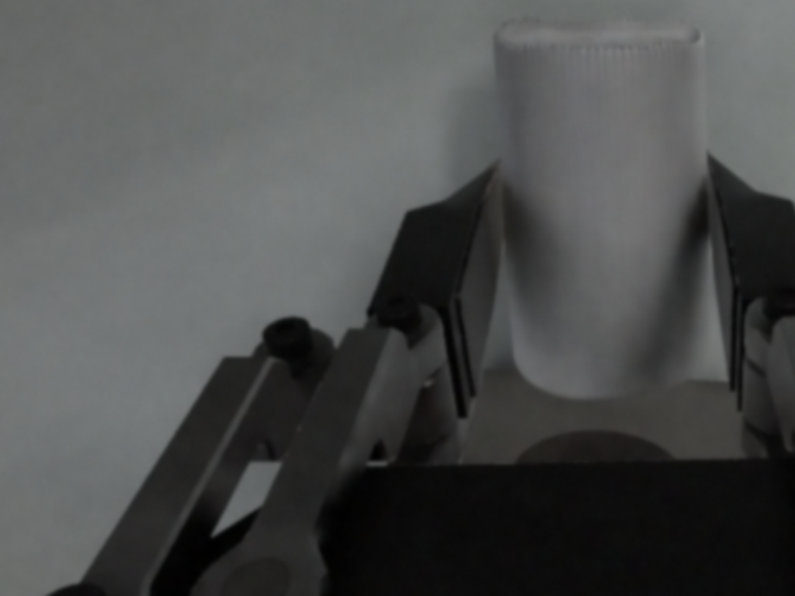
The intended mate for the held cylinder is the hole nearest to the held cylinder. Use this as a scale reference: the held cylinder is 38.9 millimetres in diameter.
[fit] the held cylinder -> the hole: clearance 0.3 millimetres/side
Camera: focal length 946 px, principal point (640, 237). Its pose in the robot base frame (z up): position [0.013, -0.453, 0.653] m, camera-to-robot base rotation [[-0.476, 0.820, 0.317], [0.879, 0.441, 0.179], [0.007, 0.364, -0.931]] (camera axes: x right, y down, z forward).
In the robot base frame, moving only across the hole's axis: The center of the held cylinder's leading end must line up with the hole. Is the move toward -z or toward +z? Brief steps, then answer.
Move to the right ≈ -0.4 mm, along [-0.41, 0.91, 0.01]
Move further from the camera ≈ 2.0 mm, along [-0.01, 0.01, -1.00]
z: -0.4 × 0.01 + 2.0 × -1.0 = -2.0 mm
Answer: -z

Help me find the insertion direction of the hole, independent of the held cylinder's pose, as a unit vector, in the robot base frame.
[0.91, 0.41, 0.00]

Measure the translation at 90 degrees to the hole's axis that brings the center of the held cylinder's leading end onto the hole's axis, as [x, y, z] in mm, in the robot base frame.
[0.1, -0.3, -2.0]

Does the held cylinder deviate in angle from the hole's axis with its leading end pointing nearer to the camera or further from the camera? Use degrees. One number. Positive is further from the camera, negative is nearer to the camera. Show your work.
If it were straight, the held cylinder would be seen about 61° from end-on
It's seen about 63° from end-on
Its tail end leans 63 - 61 = 2° further from the camera, so its leading end points nearer to the camera
Answer: -2

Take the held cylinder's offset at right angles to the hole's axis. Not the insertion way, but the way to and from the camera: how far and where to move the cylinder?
2.0 mm farther from the camera

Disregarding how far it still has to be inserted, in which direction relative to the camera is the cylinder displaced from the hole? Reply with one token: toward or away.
toward

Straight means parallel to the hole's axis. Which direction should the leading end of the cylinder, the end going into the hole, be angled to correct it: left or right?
left

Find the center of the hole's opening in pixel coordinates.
(600, 482)

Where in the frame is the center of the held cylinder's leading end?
(611, 357)

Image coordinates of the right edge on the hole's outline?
(694, 489)

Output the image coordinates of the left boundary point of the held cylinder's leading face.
(514, 359)

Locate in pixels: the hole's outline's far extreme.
(604, 430)

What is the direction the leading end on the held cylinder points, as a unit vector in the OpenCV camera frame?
[0.03, 0.94, 0.34]

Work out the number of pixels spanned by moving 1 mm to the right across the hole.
4.8

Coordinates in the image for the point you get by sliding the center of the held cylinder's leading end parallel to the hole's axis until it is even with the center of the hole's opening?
(601, 488)

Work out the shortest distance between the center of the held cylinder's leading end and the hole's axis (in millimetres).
2.0
